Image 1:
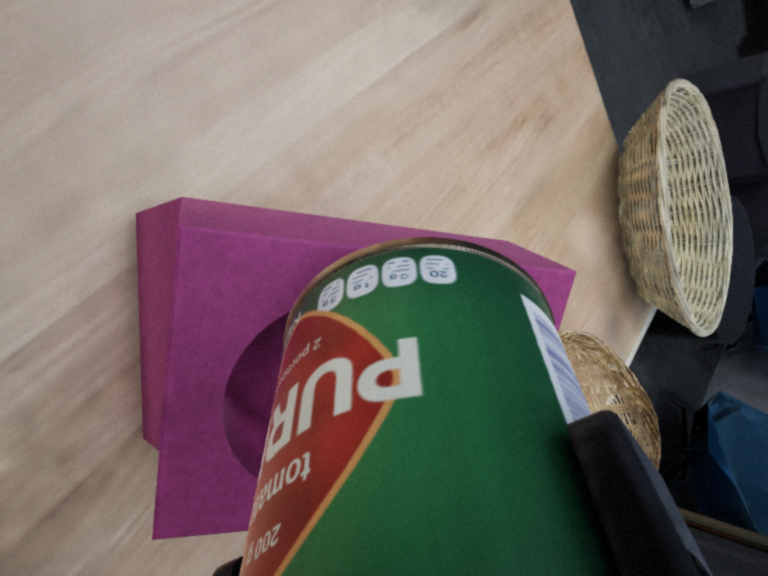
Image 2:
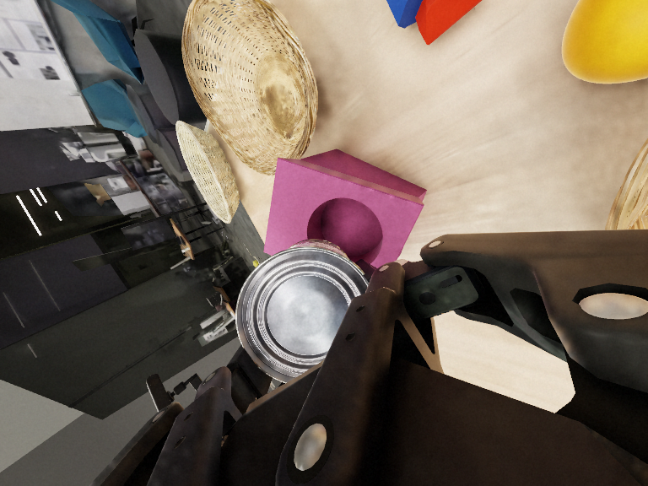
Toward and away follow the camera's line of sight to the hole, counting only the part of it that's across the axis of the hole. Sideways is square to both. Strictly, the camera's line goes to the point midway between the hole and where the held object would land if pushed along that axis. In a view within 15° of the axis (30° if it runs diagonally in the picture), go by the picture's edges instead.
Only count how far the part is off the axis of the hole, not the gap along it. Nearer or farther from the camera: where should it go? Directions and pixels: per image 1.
farther
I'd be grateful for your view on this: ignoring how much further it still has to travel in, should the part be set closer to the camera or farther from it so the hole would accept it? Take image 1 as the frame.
farther
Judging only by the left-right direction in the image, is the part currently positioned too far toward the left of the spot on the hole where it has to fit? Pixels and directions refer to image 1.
No
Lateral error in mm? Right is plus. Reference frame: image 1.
26.4 mm
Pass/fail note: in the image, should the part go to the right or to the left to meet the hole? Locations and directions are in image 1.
To the left
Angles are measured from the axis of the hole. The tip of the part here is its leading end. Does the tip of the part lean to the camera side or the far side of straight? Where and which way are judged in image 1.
It leans to the camera side, by 8°.
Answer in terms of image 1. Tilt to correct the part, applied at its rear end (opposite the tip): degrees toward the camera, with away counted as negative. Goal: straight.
8°
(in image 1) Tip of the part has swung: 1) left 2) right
2
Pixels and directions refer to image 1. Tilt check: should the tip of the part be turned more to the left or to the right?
left
